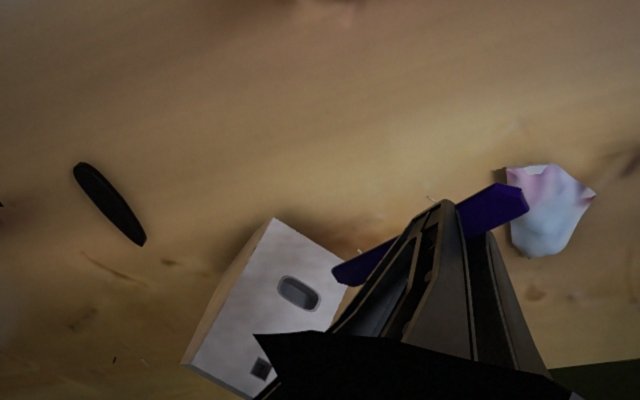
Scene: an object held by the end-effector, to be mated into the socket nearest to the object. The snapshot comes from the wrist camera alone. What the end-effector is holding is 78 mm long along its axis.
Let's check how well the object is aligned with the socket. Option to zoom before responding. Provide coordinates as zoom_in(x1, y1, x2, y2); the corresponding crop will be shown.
zoom_in(200, 220, 380, 400)
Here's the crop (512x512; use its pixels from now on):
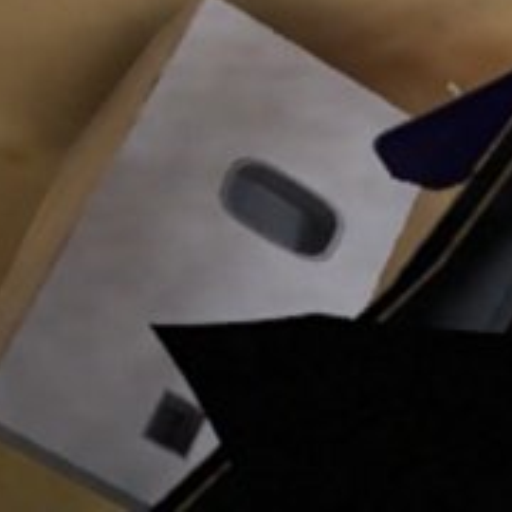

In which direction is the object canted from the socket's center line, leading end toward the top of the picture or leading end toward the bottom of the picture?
down

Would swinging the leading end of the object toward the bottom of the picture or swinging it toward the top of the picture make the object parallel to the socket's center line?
up

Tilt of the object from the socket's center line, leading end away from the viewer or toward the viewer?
toward

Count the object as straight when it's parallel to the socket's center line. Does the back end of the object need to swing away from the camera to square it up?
No

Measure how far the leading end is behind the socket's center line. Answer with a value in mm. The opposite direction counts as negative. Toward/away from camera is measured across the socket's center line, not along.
2.9

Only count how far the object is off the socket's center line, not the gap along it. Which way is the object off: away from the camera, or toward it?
away

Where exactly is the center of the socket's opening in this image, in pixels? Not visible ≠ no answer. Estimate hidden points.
[282, 209]

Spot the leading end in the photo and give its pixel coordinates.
[399, 169]

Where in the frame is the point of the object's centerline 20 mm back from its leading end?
[494, 125]

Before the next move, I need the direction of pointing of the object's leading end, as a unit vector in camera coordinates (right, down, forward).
[-0.49, 0.36, 0.79]

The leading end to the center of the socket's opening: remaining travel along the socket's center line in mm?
33.8 mm

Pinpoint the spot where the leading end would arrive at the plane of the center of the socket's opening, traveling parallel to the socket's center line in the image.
[301, 205]
